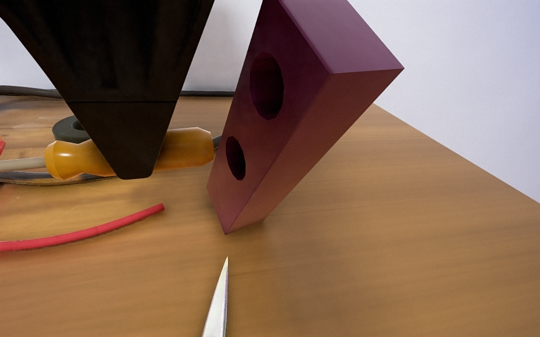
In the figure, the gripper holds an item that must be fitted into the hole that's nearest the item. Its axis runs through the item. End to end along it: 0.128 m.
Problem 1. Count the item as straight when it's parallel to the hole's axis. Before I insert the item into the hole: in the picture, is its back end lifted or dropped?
Lifted
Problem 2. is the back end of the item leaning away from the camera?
yes
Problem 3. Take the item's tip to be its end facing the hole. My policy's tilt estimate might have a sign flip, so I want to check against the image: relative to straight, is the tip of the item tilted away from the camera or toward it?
The tip is tilted toward the camera.
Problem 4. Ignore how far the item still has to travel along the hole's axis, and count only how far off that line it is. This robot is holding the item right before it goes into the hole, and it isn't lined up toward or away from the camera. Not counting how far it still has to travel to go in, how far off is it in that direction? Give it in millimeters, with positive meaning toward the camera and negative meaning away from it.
-8.6 mm
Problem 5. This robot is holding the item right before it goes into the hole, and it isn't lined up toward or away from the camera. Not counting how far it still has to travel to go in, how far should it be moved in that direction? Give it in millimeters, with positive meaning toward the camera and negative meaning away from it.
+8.6 mm
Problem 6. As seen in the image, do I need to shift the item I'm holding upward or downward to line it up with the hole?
downward
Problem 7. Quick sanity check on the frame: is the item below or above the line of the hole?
Above
